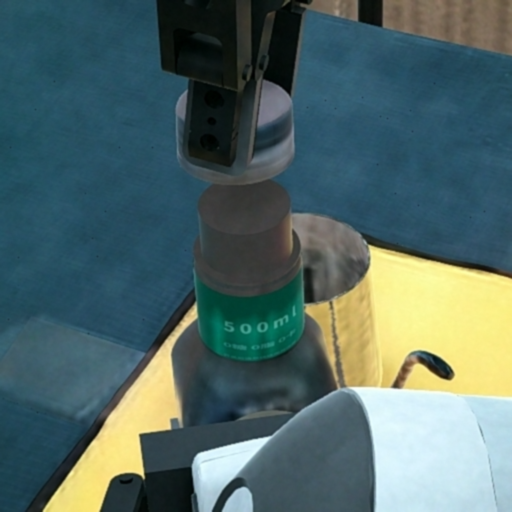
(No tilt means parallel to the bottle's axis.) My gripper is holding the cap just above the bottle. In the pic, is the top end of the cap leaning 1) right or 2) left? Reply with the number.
1
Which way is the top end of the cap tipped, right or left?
It's tipped right.
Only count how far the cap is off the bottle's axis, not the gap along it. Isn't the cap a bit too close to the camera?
No
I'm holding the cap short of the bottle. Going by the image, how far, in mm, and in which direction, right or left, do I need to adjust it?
1.7 mm, right
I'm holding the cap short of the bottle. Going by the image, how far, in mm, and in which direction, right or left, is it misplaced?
1.7 mm, left
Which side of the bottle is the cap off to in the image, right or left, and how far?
Left, 1.7 mm
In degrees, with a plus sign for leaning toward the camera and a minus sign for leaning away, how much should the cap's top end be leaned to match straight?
+6°
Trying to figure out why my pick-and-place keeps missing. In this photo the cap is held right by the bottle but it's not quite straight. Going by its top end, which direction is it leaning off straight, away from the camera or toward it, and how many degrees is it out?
Away from the camera, 6°
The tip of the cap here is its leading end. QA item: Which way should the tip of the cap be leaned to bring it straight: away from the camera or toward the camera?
The tip should be leaned 6° away from the camera.
